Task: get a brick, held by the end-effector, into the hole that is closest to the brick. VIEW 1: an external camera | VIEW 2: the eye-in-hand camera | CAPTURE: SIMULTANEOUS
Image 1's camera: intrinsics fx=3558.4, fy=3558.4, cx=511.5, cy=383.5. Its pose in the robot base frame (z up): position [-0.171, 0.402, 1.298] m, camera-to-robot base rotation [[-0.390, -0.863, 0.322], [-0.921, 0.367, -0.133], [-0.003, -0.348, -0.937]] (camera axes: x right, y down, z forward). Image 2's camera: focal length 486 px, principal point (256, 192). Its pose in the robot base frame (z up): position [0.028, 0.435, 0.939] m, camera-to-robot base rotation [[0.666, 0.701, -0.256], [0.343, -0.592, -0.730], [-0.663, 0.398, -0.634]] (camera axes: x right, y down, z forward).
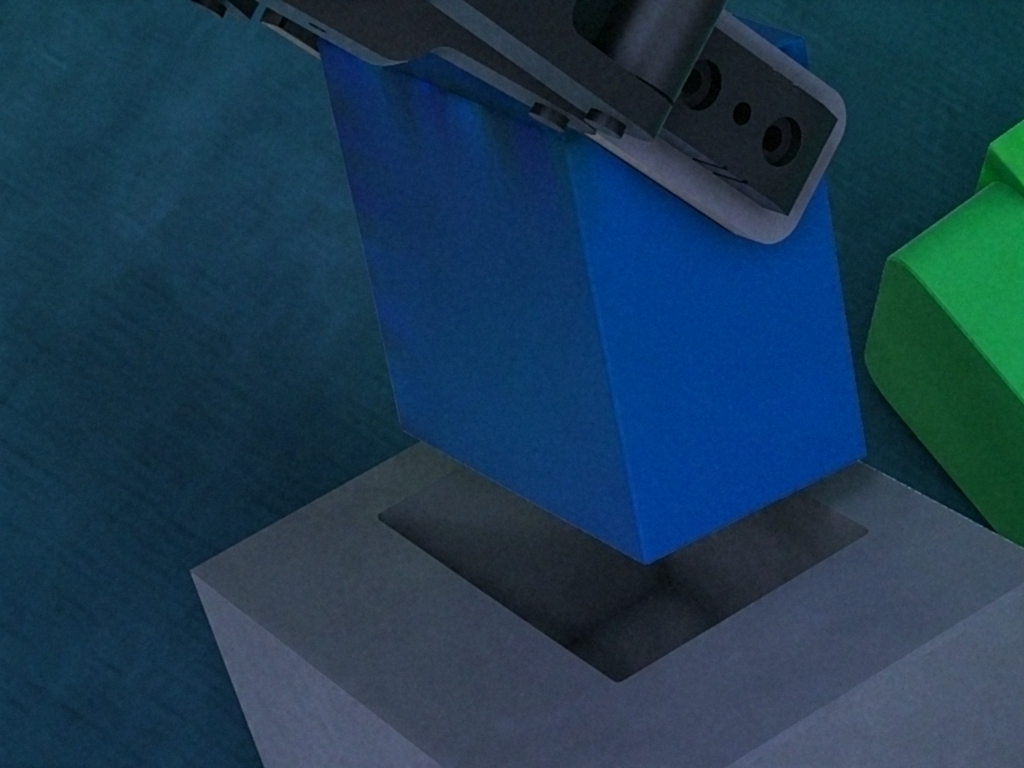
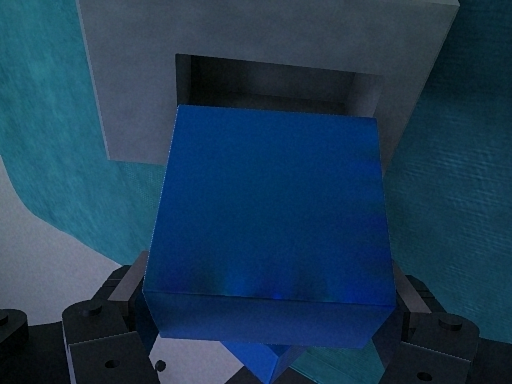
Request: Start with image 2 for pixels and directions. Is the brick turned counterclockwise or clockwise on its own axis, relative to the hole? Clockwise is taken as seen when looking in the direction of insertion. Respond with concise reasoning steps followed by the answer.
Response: Across its leading end, its midline runs from (182, 142) to (363, 153)
Matched to the hole, that would run from (182, 139) to (363, 156)
So it's rolled about 2° counterclockwise
Final answer: Counterclockwise
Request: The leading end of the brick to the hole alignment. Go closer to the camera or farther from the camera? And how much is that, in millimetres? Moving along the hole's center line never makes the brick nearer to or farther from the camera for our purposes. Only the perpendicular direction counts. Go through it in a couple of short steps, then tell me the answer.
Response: Image 2: leading end at (273, 147), hole at (274, 115)
Image 1: leading end at (626, 444), hole at (612, 523)
Let g be the gap along the axis, d the offset away from image 2's camera, and s the offset to the right in image 2
s ≈ 0.1 mm
In image 2 it looks 11.2 mm out along the axis: 0.66 g + 0.75 d = 11.2
In image 1 it looks 5.2 mm across the axis (right is positive): 0.86 d - 0.51 s = 5.2
Solving: g = 10.0 mm, d = 6.1 mm
Final answer: Closer, 6.1 mm
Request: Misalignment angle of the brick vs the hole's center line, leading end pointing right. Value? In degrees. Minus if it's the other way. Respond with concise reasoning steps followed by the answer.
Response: Leading end at (273, 147)
50 mm back along its center line: (269, 281)
If it were straight, that would be at (270, 273)
The difference has a component of 0.8 px left
At about 3.48 px/mm, that's 0.8 / 3.48 = 0.2 mm
Its back end leans asin(0.2 / 50) = 0° that way
Final answer: 0
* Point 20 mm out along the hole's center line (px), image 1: (576, 406)
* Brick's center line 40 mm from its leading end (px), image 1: (578, 188)
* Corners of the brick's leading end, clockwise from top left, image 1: (398, 431), (609, 335), (869, 457), (645, 567)
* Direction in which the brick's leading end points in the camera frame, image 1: [0.18, 0.89, 0.43]
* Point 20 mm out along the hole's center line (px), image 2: (273, 156)
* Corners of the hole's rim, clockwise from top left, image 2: (175, 53), (387, 75), (354, 166), (178, 149)
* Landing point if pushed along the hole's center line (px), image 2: (274, 128)
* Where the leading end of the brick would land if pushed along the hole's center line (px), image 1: (643, 502)
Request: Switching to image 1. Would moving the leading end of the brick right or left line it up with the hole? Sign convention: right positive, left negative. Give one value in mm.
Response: -5.2
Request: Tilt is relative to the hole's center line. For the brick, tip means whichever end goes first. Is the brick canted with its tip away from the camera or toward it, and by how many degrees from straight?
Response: Tip toward the camera, 3°
